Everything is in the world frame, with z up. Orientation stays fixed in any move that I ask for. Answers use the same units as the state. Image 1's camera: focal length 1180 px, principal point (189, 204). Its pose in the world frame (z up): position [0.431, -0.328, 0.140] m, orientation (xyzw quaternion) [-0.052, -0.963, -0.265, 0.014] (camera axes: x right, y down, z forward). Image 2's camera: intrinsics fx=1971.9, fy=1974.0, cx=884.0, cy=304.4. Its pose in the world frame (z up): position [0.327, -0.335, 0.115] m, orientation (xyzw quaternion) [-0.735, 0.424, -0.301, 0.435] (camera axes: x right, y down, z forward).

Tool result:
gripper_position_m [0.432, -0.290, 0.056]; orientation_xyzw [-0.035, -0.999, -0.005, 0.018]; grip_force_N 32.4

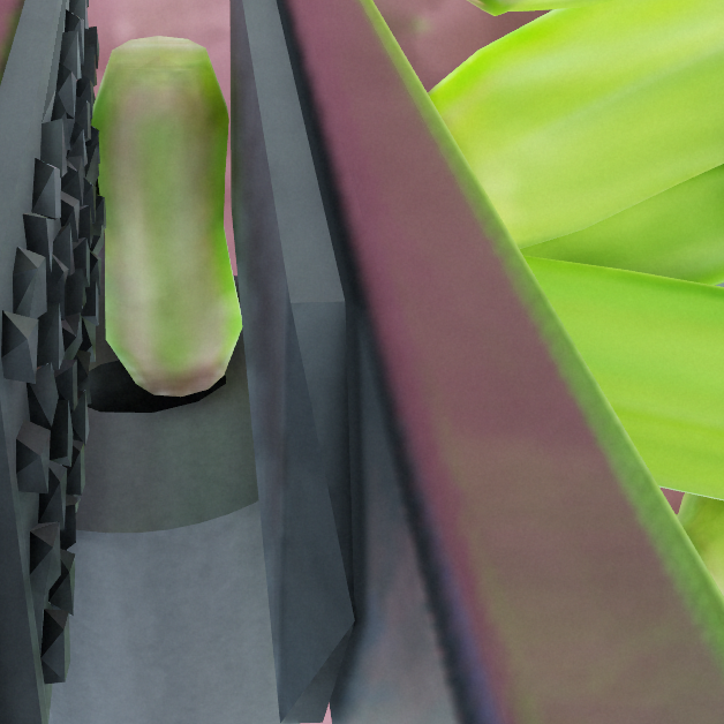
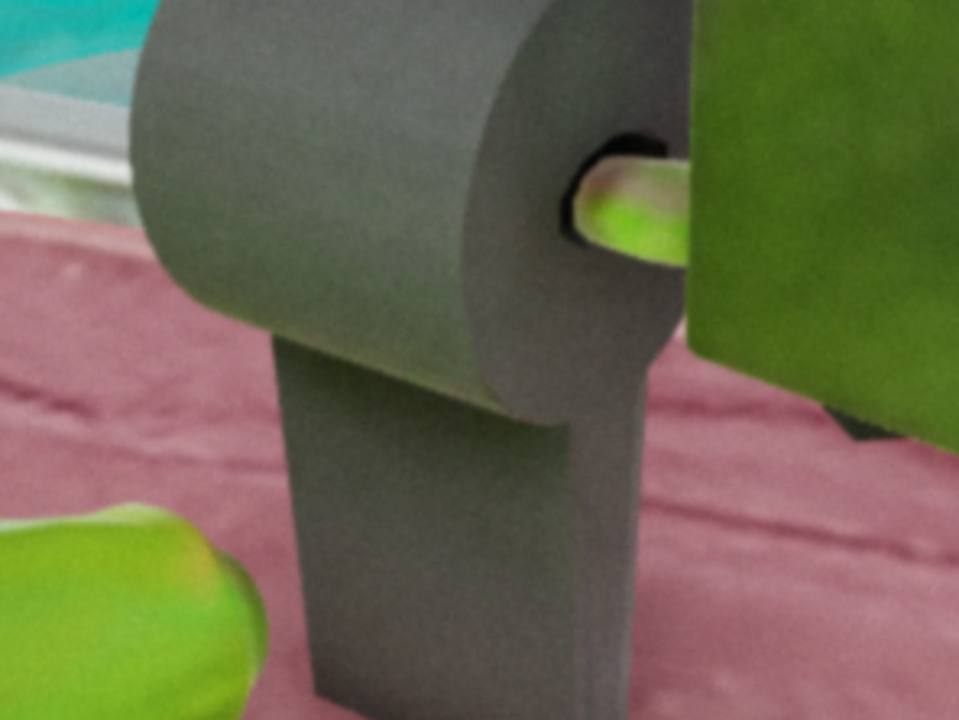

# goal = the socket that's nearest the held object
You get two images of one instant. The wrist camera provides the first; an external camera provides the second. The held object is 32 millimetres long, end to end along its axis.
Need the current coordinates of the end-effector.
[0.432, -0.290, 0.056]
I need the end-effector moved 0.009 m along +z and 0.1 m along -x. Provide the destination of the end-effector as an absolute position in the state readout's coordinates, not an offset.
[0.332, -0.290, 0.065]
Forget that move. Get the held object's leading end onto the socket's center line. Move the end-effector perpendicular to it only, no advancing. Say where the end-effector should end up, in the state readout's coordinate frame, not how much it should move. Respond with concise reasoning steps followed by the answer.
Now at [0.432, -0.290, 0.056]
Move by [0.003, 0.000, 0.000]
x: 0.432 + 0.003 = 0.435
y: -0.290 + 0.000 = -0.290
z: 0.056 + 0.000 = 0.056
Final answer: [0.435, -0.290, 0.056]
